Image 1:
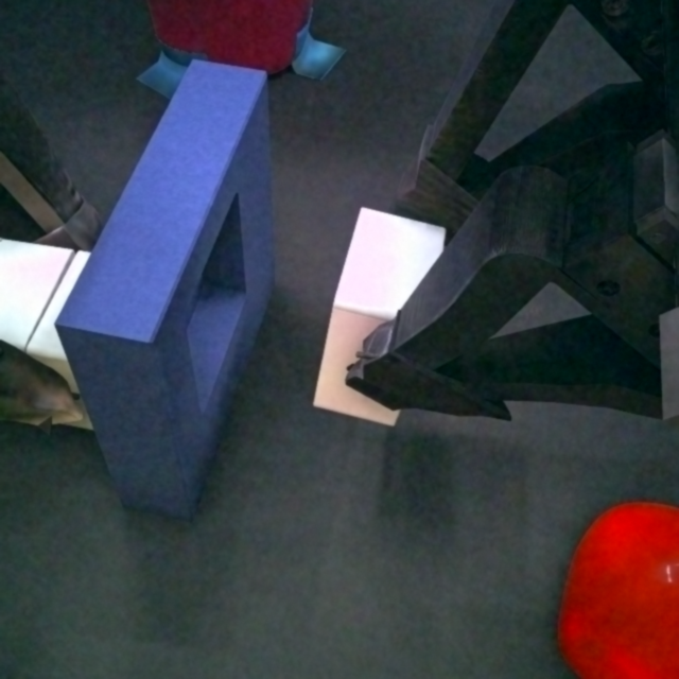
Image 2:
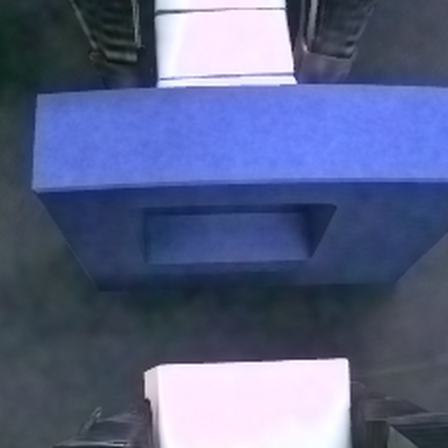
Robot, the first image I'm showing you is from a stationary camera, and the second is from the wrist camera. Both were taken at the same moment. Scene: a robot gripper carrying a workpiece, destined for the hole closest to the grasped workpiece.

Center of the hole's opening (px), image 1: [219, 305]
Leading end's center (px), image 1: [336, 306]
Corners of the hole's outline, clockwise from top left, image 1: [237, 186], [246, 296], [202, 419], [184, 316]
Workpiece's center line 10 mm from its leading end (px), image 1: [376, 315]
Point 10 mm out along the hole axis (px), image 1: [257, 312]
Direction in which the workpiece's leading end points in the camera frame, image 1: [-0.97, -0.24, 0.02]
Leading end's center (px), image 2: [238, 365]
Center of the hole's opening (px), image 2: [230, 236]
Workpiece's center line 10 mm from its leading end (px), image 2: [240, 413]
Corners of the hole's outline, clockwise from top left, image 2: [126, 208], [340, 202], [310, 259], [145, 265]
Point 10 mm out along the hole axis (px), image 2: [232, 279]
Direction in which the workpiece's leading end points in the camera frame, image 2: [-0.04, -1.00, 0.09]
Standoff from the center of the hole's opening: 30.5 mm
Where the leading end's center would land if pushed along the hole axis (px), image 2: [232, 225]
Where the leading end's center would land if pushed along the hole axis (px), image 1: [216, 283]
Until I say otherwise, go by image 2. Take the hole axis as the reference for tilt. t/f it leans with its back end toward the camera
false
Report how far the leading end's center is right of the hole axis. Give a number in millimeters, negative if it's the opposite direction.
0.4
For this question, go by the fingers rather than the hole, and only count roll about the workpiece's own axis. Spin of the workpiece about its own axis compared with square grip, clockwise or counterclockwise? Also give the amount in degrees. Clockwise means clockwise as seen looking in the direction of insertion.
9 degrees clockwise
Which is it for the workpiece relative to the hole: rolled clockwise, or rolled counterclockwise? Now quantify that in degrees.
8 degrees clockwise
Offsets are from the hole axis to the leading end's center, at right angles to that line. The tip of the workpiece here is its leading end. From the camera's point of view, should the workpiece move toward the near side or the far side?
Toward the far side.
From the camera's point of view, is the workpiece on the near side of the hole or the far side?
The near side.
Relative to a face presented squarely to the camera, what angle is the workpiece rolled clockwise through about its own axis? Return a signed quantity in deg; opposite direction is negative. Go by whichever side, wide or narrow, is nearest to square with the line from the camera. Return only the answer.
11
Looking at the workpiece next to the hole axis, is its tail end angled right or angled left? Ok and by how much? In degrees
0 degrees
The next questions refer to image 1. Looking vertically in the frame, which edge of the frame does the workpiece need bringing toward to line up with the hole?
The bottom edge
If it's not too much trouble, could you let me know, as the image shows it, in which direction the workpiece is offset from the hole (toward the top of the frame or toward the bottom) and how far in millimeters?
Toward the top of the frame, 5.2 mm
